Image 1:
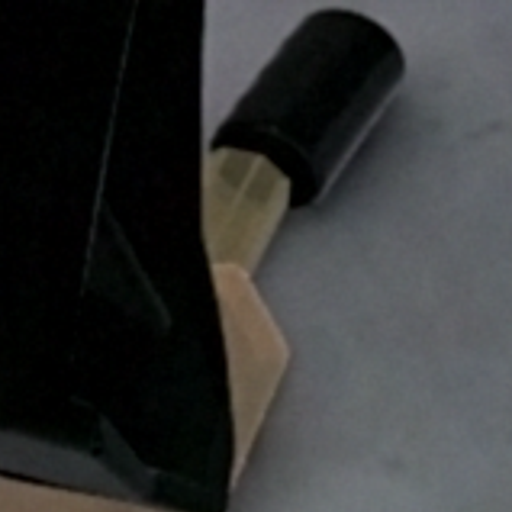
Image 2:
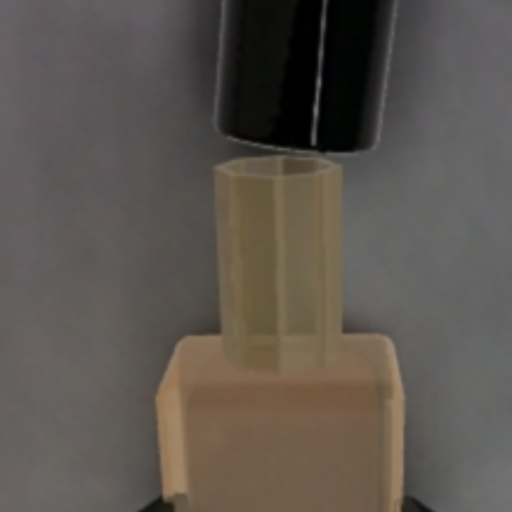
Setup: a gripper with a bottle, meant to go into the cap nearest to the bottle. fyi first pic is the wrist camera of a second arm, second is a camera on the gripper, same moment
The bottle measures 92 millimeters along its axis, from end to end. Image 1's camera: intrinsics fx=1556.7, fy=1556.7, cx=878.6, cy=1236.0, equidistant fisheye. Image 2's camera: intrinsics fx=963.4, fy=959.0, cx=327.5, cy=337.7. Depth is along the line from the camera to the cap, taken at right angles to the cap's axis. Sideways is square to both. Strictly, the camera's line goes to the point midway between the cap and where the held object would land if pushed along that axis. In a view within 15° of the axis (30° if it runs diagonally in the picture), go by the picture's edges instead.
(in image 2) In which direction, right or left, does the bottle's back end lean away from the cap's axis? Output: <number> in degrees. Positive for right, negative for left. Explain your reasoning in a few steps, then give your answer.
Leading end at [277, 166]
30 mm back along its center line: [282, 376]
If it were straight, that would be at [257, 376]
The difference has a component of 25.4 px right
At about 7.06 px/mm, that's 25.4 / 7.06 = 3.6 mm
Its back end leans asin(3.6 / 30) = 7° that way, so its leading end points left
Answer: 7
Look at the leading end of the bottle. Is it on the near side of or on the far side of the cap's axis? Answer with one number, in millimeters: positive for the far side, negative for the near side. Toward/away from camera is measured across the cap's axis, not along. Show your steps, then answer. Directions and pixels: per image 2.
Image 2: leading end at [277, 166], cap at [296, 139]
Image 1: leading end at [242, 182], cap at [264, 168]
Let g be the gap along the axis, d the offset away from image 2's camera, and s the offset to the right in image 2
s ≈ -2.0 mm
In image 2 it looks 3.7 mm out along the axis: 0.99 g - 0.15 d = 3.7
In image 1 it looks -1.7 mm across the axis (right is positive): 0.69 d + 0.73 s = -1.7
Solving: g = 3.7 mm, d = -0.3 mm
Answer: -0.3
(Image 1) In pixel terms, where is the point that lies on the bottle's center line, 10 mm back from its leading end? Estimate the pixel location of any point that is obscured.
[218, 226]
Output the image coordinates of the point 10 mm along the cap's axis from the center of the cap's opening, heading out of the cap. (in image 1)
[234, 212]
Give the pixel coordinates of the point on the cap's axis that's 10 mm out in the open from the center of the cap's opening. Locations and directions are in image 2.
[288, 214]
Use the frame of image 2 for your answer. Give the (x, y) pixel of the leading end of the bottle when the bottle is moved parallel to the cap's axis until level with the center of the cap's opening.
[280, 138]
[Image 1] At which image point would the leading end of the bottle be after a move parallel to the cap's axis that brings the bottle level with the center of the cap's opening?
[253, 167]
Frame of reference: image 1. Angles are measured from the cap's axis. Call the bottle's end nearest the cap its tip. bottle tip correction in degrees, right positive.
5
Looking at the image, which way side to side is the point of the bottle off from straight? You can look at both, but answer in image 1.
Left
